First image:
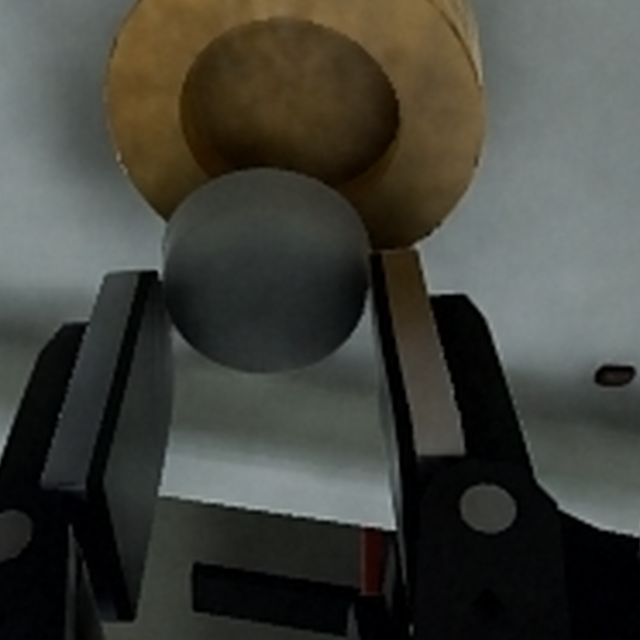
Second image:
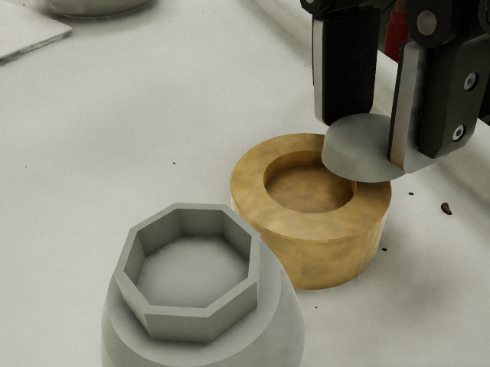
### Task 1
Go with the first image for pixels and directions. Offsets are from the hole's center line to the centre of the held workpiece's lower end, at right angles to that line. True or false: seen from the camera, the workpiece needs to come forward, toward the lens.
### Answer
True

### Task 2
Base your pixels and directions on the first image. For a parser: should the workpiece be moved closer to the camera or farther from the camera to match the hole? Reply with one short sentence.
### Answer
It should be moved closer to the camera.

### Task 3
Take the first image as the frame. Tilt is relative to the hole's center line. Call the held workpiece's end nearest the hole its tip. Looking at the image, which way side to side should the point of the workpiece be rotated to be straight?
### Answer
Right

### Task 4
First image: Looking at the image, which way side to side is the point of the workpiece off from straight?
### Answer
Left

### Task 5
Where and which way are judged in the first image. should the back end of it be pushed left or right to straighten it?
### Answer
left
